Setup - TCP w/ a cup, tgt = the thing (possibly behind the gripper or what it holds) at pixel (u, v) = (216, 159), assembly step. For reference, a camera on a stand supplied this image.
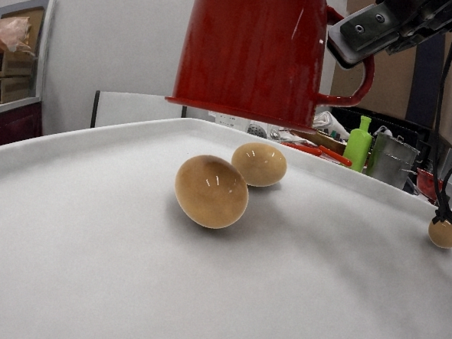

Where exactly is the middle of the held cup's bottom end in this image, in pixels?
(242, 116)
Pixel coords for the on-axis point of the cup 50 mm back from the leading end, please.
(257, 37)
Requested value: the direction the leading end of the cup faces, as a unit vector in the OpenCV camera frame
[-0.18, 0.92, 0.35]
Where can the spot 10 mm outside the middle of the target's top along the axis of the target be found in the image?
(219, 144)
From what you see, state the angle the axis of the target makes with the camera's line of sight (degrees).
73°
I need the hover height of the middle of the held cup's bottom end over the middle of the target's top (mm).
29.9 mm
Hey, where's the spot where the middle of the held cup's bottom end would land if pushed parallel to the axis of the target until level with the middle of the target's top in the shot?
(232, 162)
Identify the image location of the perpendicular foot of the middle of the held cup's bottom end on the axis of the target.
(225, 112)
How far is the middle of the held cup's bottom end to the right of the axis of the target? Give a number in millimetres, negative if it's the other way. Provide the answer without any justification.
9.8
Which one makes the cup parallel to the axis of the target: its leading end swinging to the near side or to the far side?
Far side
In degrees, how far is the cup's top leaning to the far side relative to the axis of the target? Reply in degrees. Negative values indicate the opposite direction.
3
